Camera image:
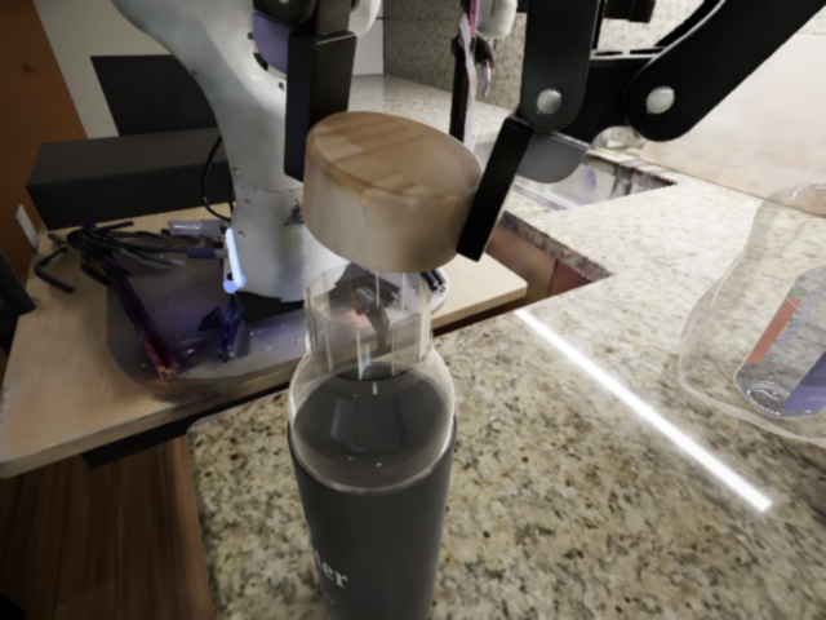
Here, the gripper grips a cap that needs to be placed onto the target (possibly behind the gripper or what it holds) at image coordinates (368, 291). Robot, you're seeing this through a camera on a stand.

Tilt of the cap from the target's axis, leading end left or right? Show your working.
Leading end at (384, 220)
20 mm back along its center line: (399, 159)
If it were straight, that would be at (384, 153)
The difference has a component of 14.4 px right
At about 3.62 px/mm, that's 14.4 / 3.62 = 4.0 mm
Its back end leans asin(4.0 / 20) = 12° that way, so its leading end points left
Final answer: left

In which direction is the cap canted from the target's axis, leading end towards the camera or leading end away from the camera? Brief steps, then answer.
If it were straight, the cap would be seen about 66° from end-on
It's seen about 57° from end-on
Its back end leans 66 - 57 = 9° towards the camera, so its leading end points away from the camera
Final answer: away

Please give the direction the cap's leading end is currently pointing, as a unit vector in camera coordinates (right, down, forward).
[-0.24, 0.69, 0.68]

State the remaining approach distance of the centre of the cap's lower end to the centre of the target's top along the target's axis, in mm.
25.6 mm

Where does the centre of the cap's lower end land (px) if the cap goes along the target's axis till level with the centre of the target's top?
(385, 291)

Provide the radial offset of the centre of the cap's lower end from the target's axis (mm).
5.8 mm
